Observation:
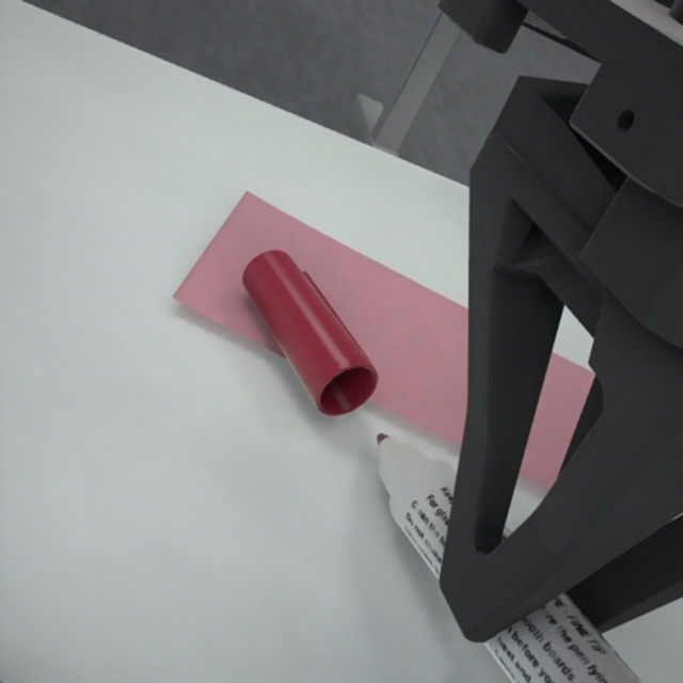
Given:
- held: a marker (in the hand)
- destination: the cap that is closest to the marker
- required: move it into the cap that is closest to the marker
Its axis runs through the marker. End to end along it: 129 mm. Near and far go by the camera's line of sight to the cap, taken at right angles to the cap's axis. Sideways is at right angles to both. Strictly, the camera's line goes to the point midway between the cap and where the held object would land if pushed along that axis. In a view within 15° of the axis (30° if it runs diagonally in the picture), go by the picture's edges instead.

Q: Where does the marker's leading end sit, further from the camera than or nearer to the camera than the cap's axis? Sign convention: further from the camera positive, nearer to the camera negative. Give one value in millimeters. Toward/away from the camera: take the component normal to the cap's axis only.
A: 10
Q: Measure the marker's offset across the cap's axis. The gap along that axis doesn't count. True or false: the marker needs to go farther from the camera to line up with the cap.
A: False
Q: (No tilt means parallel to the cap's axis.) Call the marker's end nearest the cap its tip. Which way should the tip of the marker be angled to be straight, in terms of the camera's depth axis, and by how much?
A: Toward the camera, 19°
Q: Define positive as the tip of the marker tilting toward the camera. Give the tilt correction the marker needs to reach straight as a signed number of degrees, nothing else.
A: 19
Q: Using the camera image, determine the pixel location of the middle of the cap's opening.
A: (348, 391)
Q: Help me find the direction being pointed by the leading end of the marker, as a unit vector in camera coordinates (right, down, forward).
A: [-0.36, -0.41, 0.84]
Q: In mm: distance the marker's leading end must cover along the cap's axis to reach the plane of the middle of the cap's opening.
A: 8 mm
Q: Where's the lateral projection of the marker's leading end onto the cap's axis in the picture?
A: (364, 414)
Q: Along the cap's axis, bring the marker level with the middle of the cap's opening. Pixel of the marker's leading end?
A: (362, 411)
